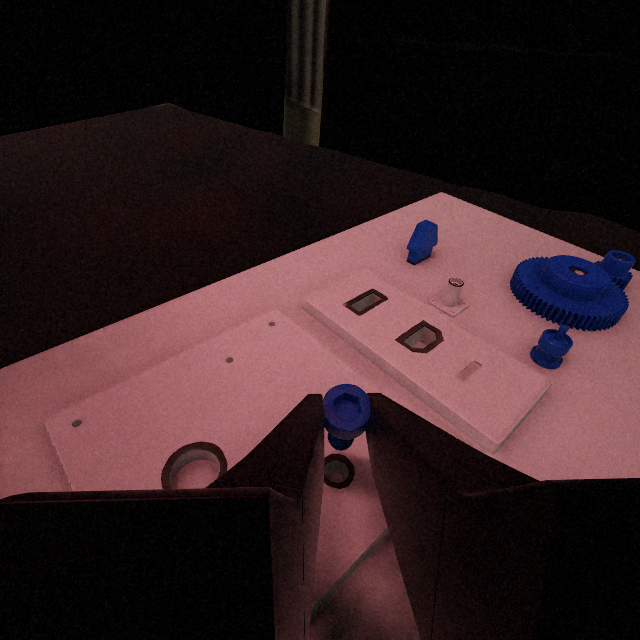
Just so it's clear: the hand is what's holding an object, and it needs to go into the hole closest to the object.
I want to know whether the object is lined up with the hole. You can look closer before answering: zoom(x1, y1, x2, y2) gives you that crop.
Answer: zoom(220, 340, 410, 530)
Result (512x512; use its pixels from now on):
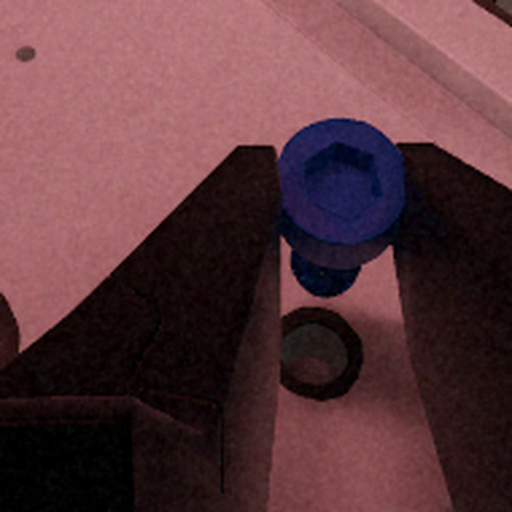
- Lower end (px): x=324, y=262
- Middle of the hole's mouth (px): x=314, y=351
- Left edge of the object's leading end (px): x=289, y=255
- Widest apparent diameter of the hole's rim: 68 px
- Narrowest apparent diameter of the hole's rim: 62 px
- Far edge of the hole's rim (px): x=319, y=321
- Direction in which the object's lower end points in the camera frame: [-0.02, 0.54, 0.84]
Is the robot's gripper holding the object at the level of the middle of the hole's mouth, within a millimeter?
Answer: No
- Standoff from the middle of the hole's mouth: 19.9 mm
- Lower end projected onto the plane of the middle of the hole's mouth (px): x=311, y=347
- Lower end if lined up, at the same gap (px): x=328, y=266
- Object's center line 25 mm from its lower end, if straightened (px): x=346, y=126
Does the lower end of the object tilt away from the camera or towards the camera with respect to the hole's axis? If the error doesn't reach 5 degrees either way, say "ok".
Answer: Away
